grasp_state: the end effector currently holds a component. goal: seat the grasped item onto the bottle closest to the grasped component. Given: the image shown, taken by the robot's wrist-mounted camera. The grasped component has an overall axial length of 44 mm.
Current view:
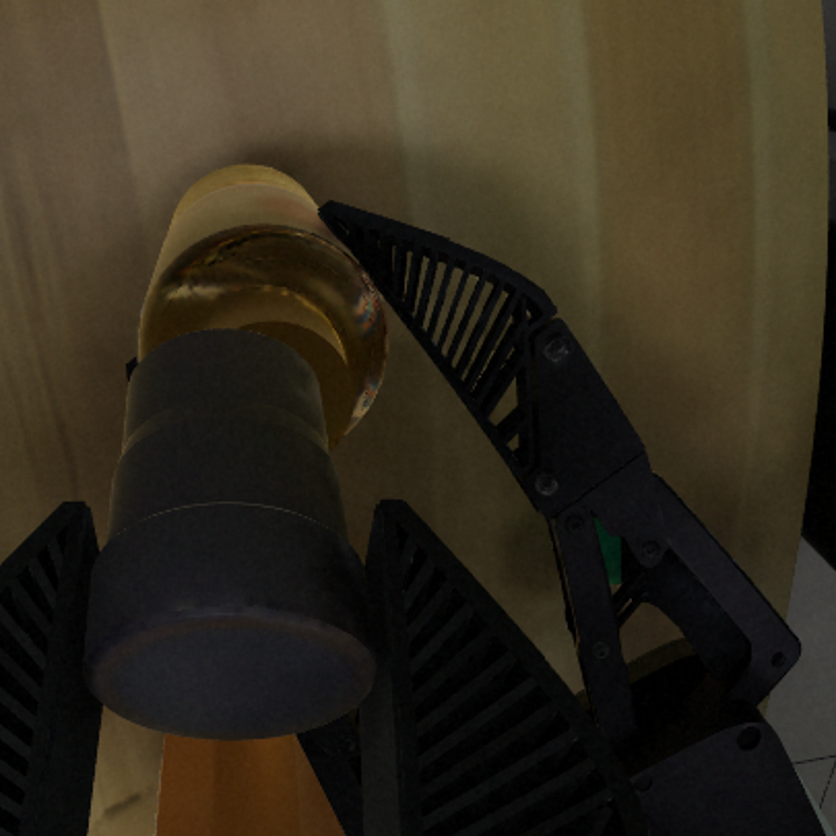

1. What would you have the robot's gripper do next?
Tilt the component's back end 27.5° nearer to the camera, pivoting on its leading end. Move the component 6.7 mm to the right and 4.6 mm further from the camera. Then guide it straight on.
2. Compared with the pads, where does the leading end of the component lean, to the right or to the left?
left
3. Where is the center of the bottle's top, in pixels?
[271, 400]
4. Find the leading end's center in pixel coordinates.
[224, 396]
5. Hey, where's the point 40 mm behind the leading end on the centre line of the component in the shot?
[225, 654]
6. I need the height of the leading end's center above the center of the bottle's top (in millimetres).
10.3 mm
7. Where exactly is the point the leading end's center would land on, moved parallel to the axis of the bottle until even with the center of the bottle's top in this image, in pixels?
[224, 374]
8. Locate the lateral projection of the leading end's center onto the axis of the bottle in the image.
[274, 424]
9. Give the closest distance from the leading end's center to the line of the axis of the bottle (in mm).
8.1 mm
